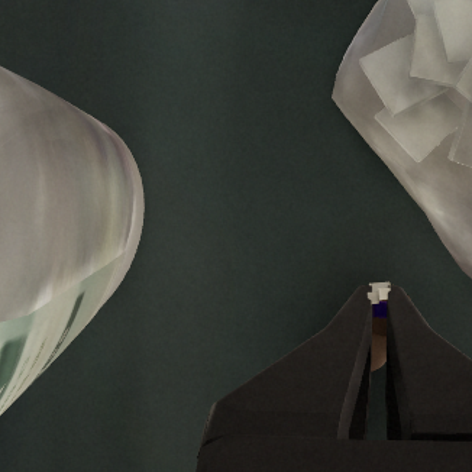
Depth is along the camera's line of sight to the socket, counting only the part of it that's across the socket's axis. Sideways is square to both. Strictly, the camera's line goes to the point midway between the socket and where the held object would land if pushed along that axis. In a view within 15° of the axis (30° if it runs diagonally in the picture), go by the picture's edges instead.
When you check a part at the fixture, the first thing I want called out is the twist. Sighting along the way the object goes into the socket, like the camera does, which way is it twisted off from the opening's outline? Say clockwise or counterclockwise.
counterclockwise

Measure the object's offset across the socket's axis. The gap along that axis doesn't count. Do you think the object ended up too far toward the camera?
No

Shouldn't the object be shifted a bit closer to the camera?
Yes

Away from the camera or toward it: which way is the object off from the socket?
away

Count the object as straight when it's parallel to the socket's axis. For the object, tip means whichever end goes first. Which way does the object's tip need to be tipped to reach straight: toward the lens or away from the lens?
Toward the lens, by 27.9°.

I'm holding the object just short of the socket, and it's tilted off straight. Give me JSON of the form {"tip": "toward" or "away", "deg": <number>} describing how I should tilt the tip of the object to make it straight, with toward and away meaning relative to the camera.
{"tip": "toward", "deg": 27.9}

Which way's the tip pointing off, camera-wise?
Away from the camera.

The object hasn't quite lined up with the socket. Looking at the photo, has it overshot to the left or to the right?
It has overshot to the left.
